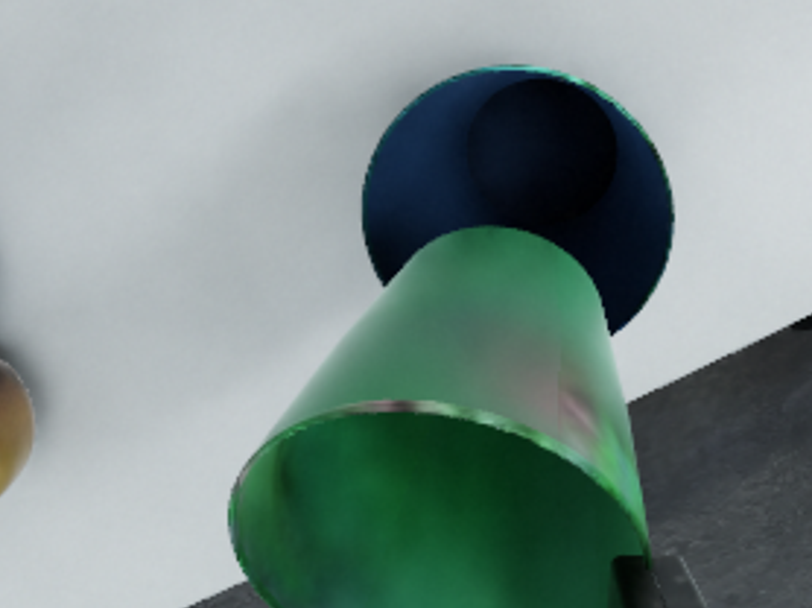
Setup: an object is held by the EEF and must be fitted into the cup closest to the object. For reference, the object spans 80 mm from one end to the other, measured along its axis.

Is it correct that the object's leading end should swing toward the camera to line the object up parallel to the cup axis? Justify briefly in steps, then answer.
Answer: Leading end at (497, 318)
50 mm back along its center line: (464, 460)
If it were straight, that would be at (467, 417)
The difference has a component of 44.3 px away from the camera
At about 4.24 px/mm, that's 44.3 / 4.24 = 10.4 mm
Its tail end leans asin(10.4 / 50) = 12° that way, so its leading end points toward the camera
=> No
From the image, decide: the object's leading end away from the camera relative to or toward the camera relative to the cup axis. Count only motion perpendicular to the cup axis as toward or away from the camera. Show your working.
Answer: Leading end at (497, 318), cup at (515, 221)
Gap along the axis ≈ 15.0 mm
Pushed straight in, it lands at (503, 295)
Its miss has a component of 73.8 px away from the camera
Scale that way ≈ 3.68 px/mm
Offset = 73.8 / 3.68 = 20.1 mm
=> Away
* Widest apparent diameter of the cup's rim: 305 px
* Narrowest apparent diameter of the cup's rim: 287 px
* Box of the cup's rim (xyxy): [366, 69, 669, 359]
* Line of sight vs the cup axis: 18°
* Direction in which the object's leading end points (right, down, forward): [0.16, -0.65, 0.74]
